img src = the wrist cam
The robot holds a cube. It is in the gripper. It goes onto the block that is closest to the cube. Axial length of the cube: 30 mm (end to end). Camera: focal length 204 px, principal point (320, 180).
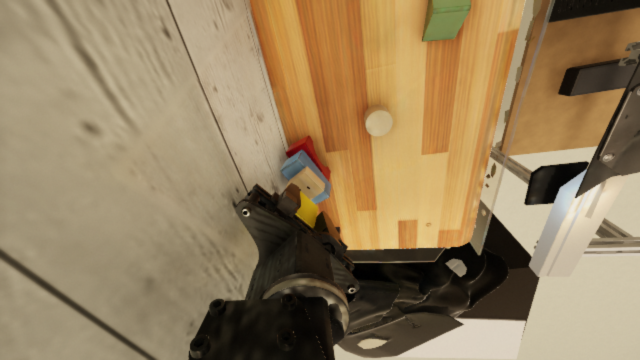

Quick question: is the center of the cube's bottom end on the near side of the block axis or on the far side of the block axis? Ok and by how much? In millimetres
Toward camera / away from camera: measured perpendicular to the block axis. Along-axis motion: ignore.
far side, 7 mm
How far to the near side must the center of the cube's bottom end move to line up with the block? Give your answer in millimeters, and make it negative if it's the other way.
7
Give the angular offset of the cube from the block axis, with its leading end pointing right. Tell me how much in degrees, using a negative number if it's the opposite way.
1
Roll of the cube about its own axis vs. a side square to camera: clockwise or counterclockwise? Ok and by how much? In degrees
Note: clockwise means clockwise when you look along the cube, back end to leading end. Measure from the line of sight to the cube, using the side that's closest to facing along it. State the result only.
clockwise, 27°
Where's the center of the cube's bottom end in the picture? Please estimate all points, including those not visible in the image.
(299, 205)
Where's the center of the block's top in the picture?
(304, 188)
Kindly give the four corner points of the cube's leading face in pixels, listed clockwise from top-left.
(279, 203), (298, 188), (319, 207), (299, 220)
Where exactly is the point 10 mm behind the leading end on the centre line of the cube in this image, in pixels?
(296, 211)
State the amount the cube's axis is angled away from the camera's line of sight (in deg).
41°
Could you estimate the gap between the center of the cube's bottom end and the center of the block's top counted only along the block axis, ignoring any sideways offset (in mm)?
20 mm
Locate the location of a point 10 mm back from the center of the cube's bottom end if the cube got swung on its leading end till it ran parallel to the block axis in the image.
(296, 211)
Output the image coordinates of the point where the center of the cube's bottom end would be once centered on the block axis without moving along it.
(300, 200)
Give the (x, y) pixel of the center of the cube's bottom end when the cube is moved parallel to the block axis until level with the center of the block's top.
(302, 193)
